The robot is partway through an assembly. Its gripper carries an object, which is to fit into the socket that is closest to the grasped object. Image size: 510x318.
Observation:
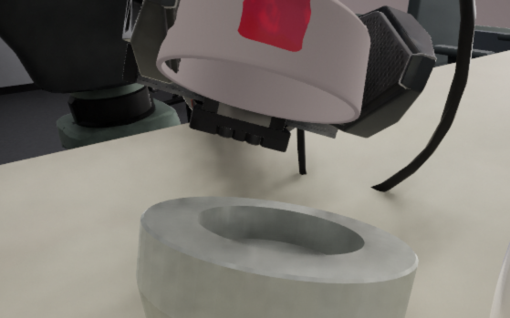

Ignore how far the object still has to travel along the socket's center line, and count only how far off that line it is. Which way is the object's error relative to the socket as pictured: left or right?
Left
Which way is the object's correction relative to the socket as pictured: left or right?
Right
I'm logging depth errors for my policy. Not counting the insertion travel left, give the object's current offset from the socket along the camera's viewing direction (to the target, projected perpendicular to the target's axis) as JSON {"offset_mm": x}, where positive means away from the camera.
{"offset_mm": -12.4}
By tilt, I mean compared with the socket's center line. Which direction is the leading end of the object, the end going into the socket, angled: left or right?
left
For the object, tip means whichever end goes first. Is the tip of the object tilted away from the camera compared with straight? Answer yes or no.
no
